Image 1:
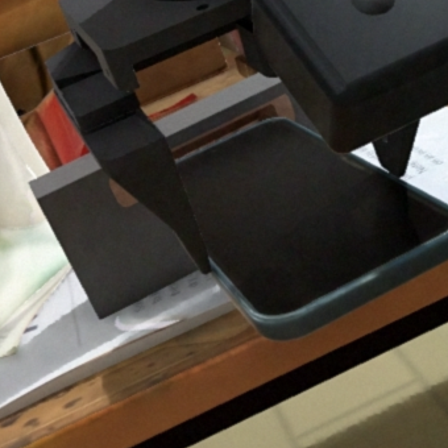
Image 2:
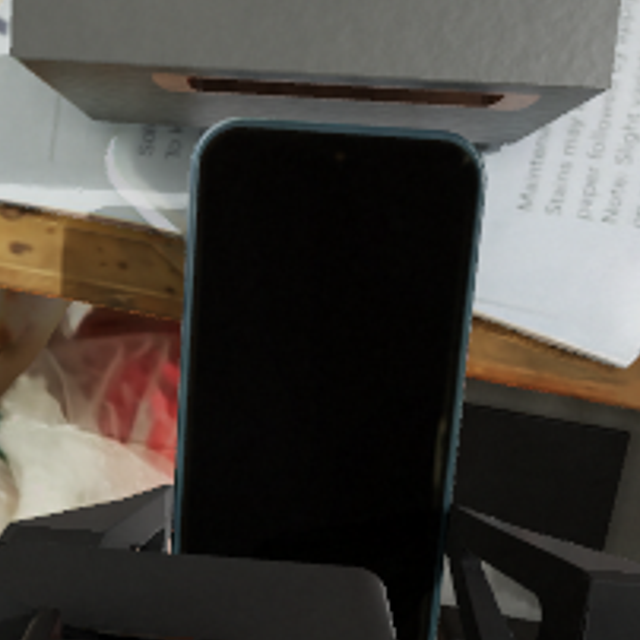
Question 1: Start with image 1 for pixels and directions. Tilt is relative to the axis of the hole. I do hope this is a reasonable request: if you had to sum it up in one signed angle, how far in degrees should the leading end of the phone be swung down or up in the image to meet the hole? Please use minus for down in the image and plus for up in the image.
-2°
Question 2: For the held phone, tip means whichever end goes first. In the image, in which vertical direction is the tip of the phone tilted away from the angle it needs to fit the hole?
Up
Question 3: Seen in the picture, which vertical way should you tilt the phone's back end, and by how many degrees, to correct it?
Up, 2°
